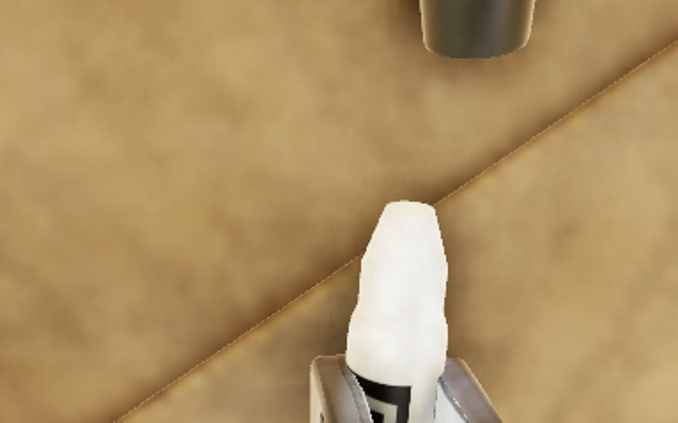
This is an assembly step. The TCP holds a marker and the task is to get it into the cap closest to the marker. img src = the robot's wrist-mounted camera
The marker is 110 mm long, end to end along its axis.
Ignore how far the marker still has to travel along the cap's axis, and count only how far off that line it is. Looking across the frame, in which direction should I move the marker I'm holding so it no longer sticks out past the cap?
To the right.

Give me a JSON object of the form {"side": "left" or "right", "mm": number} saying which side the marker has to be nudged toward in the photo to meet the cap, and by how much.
{"side": "right", "mm": 10}

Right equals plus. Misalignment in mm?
-10 mm

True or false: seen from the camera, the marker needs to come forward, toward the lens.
False

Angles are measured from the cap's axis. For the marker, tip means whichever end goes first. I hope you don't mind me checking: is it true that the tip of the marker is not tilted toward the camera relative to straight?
Yes

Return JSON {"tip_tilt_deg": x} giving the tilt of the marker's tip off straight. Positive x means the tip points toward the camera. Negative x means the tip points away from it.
{"tip_tilt_deg": -10}

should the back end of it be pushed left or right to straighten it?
right

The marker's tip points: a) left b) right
b
